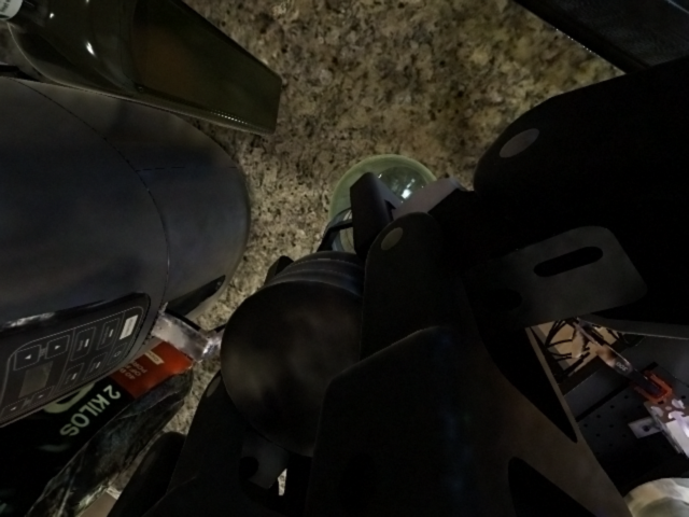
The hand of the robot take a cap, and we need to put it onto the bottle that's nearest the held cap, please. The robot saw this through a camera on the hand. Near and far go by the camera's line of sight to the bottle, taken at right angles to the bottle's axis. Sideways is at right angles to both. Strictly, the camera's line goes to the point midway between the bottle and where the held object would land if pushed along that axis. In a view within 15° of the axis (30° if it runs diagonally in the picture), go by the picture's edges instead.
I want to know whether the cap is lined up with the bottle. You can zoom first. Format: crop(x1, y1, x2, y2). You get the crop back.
crop(170, 120, 470, 420)
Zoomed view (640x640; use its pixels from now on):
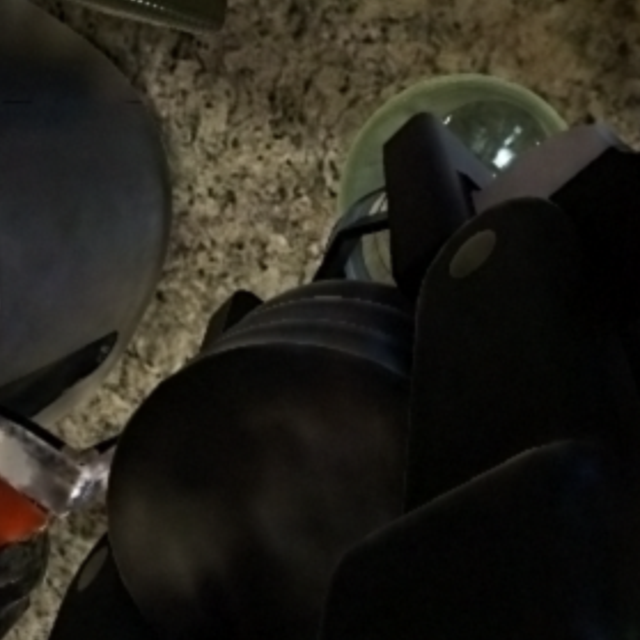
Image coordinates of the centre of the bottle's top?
[392, 302]
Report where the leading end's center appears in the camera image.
[358, 430]
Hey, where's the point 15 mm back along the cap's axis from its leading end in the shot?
[312, 527]
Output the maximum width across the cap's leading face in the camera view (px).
320 px
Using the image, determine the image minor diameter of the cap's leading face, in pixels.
280 px
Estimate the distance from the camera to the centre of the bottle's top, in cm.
9.2 cm
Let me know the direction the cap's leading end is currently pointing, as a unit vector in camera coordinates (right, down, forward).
[0.20, -0.27, 0.94]
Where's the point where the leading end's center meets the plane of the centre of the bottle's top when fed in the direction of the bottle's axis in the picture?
[411, 327]
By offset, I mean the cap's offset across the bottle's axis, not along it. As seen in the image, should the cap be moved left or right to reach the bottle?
Left
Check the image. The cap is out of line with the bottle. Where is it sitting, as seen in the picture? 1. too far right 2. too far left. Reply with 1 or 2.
1
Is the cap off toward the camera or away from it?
away
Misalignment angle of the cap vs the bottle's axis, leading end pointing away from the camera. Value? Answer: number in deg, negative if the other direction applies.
-0.9
